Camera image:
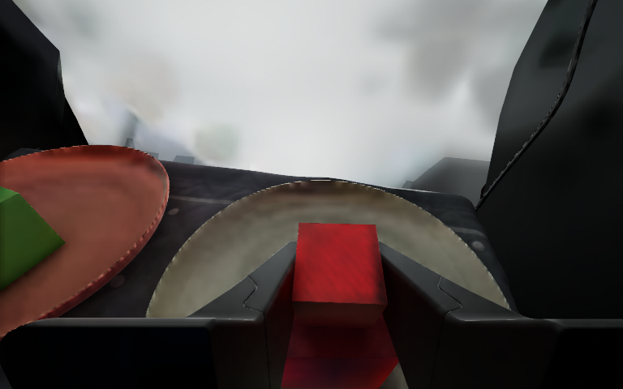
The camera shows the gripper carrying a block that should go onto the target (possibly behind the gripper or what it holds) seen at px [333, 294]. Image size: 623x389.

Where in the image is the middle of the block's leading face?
[333, 290]
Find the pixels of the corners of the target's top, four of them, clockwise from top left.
[283, 247], [377, 248], [403, 359], [272, 358]
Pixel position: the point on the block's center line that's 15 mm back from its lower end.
[335, 276]
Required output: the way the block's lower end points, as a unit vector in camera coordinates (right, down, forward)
[0.01, 0.66, 0.75]
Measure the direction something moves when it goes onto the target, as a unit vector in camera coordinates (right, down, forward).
[-0.02, 0.74, 0.67]
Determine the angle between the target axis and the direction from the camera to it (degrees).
27
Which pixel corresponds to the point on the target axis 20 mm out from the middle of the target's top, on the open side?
[337, 270]
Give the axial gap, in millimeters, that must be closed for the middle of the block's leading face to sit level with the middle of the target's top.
4.3 mm
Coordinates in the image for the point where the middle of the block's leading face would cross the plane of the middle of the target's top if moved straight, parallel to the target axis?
[332, 295]
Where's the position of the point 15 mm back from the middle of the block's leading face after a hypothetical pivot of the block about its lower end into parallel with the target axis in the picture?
[336, 272]
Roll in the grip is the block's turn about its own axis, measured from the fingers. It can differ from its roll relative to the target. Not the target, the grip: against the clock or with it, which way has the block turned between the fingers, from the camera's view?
with
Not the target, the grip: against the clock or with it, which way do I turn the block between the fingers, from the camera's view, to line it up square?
against
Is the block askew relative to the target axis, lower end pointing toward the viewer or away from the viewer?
away
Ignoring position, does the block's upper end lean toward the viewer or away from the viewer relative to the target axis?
toward
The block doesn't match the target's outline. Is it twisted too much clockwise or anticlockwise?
clockwise
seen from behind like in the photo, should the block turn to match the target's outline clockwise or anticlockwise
anticlockwise
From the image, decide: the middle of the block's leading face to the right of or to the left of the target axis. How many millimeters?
0.3 mm left
